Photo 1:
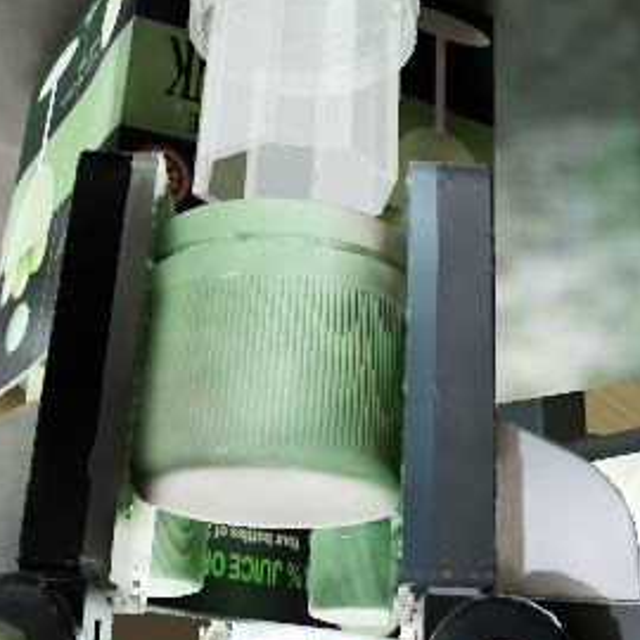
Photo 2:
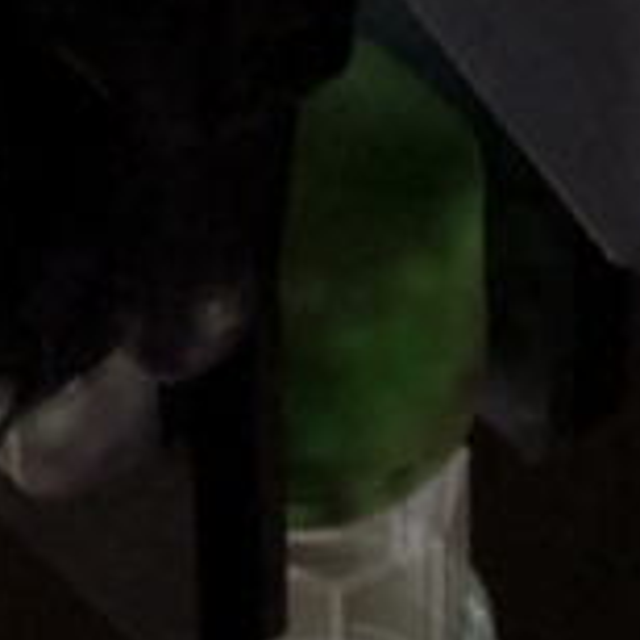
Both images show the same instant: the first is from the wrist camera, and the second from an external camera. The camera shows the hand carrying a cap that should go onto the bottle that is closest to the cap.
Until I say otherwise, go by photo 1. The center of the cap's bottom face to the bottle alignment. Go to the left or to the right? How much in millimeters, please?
0 mm
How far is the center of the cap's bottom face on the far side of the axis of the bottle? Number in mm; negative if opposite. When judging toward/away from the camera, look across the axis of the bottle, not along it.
-2
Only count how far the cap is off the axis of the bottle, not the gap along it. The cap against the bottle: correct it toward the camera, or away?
away
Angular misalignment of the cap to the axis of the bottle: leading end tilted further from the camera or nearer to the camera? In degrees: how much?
1° nearer
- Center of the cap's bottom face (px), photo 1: [284, 255]
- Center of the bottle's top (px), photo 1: [293, 186]
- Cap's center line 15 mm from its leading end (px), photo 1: [274, 410]
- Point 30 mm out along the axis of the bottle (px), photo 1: [274, 491]
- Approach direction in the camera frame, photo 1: [0.04, -0.87, 0.49]
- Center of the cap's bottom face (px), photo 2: [291, 383]
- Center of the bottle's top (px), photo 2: [316, 474]
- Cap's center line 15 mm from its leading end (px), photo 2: [290, 240]
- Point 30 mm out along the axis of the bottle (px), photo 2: [309, 186]
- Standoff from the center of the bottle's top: 8 mm
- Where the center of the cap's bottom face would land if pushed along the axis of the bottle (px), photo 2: [293, 460]
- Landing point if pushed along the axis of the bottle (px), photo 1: [289, 177]
